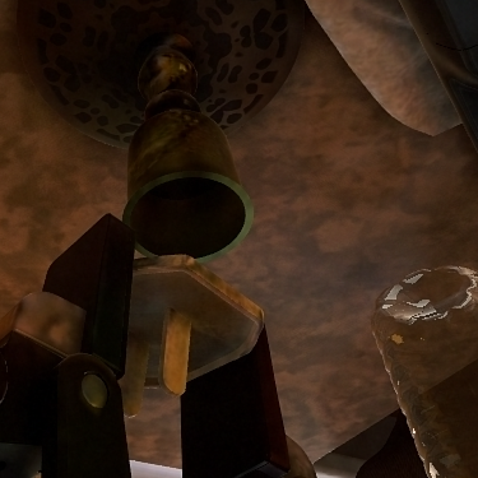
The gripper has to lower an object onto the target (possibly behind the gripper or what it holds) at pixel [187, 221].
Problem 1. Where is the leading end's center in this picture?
[158, 321]
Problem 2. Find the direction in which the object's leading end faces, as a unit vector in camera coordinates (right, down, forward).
[0.11, -0.66, 0.75]
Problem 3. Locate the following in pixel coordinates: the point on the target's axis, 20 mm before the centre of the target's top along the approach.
[197, 292]
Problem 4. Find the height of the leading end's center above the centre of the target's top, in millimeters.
18.8 mm
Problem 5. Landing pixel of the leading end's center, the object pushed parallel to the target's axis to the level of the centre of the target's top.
[152, 255]
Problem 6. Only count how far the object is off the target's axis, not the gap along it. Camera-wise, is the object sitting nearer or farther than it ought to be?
farther
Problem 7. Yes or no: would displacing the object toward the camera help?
Yes
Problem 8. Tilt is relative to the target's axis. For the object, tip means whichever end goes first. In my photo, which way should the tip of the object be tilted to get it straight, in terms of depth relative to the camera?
Toward the camera
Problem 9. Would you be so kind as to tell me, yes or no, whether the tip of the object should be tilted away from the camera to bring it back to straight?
No
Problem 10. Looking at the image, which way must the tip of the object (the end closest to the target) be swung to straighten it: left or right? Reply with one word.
left
